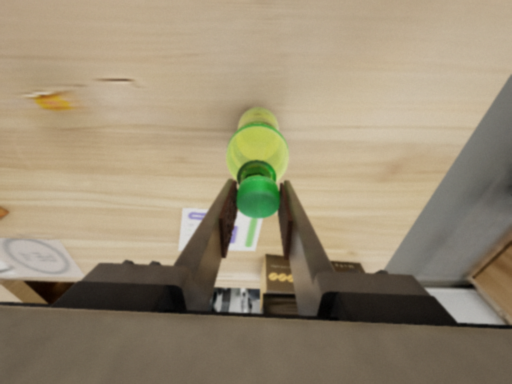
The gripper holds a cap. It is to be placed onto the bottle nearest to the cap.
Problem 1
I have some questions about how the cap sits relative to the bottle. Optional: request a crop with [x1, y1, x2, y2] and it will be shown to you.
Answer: [200, 140, 300, 240]
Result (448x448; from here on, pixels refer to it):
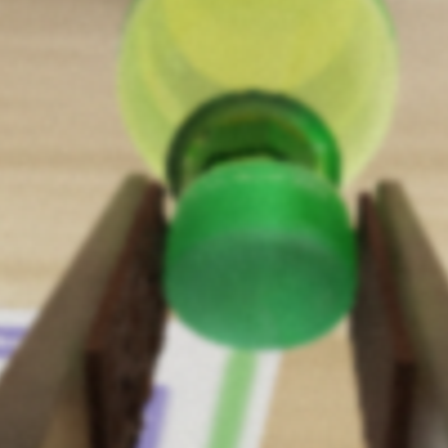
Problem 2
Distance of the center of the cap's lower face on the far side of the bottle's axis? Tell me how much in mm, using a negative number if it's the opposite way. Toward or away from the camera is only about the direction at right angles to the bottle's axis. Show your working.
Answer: Leading end at (261, 227), bottle at (251, 210)
Gap along the axis ≈ 5.5 mm
Pushed straight on, it lands at (261, 210)
Its miss has a component of 0.8 px to the near side
Scale that way ≈ 5.1 px/mm
Offset = 0.8 / 5.1 = 0.2 mm
Final answer: -0.2
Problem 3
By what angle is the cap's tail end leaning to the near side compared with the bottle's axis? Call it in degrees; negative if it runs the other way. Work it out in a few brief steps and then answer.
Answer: Leading end at (261, 227)
10 mm back along its center line: (260, 272)
If it were straight, that would be at (260, 261)
The difference has a component of 12.4 px to the far side
At about 5.37 px/mm, that's 12.4 / 5.37 = 2.3 mm
Its tail end leans asin(2.3 / 10) = 13° that way, so its leading end points to the near side
Final answer: -13
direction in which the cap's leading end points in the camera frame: [0.03, -0.71, 0.70]
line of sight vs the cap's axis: 45 deg
